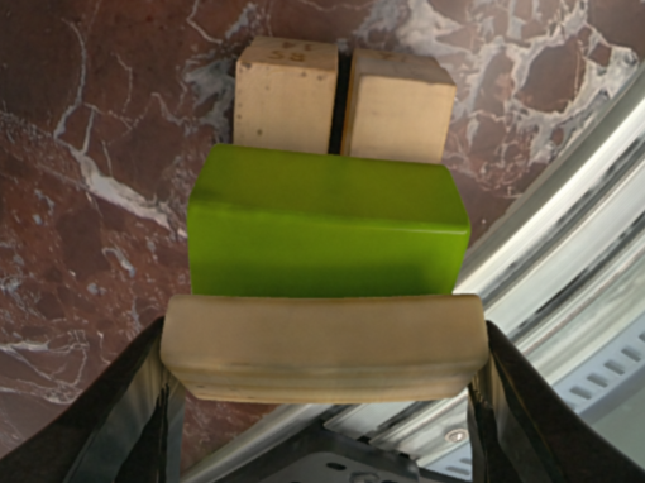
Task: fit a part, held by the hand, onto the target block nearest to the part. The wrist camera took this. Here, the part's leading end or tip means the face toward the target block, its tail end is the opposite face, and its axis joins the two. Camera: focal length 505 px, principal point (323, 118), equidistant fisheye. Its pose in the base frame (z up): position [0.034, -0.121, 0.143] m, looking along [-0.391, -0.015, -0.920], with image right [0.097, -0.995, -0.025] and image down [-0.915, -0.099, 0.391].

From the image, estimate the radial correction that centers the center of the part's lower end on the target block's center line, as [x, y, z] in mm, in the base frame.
[6.5, 1.2, 0.0]
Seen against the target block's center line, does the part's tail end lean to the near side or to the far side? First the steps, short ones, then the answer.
If it were straight, the part would be seen about 46° from end-on
It's seen about 68° from end-on
Its tail end leans 68 - 46 = 22° to the far side, so its leading end points to the near side
=> Far side
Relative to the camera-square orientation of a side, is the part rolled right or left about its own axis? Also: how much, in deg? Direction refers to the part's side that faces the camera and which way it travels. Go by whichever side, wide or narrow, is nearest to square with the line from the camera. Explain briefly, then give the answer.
Across its leading end, its midline runs from (186, 319) to (465, 319)
Square to the camera, that would run from (185, 318) to (465, 319)
So it's rolled about 1° left
=> Left, 1°
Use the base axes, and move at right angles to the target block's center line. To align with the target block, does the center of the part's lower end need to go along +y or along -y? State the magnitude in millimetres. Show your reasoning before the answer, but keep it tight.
Move right ≈ -0.7 mm, along [0.07, -1.00, 0.00]
Move to the far side ≈ -6.6 mm, along [-1.00, -0.07, 0.00]
y: -0.7 × -1.0 + -6.6 × -0.07 = 1.2 mm
=> +y, 1.2 mm
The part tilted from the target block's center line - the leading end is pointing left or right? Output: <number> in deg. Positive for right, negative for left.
-2
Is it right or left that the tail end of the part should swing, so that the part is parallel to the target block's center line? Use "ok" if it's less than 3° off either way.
ok
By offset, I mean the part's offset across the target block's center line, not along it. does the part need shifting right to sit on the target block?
no
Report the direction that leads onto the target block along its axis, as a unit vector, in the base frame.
[0.00, 0.00, -1.00]
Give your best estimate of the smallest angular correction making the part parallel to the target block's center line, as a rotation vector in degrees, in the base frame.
[-3, 21, 0]
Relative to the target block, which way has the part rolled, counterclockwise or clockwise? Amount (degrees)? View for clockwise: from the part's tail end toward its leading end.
Counterclockwise, 6°
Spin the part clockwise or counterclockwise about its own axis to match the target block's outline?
Clockwise
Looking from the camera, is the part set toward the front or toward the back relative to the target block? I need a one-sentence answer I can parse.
It is set toward the back.
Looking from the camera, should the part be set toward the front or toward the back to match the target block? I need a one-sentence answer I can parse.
It should be set toward the front.
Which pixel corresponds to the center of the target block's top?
(324, 274)
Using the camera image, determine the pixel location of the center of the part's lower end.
(325, 324)
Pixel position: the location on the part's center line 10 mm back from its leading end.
(325, 368)
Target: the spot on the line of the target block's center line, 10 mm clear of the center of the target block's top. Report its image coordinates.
(322, 305)
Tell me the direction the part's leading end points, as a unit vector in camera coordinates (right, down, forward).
[0.01, -0.70, 0.71]
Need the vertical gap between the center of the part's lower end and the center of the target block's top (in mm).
9.0 mm
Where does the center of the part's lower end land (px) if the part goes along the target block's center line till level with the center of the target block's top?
(326, 296)
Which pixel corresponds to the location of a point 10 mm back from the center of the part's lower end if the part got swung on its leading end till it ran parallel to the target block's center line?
(324, 360)
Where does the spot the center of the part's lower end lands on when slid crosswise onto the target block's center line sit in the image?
(322, 302)
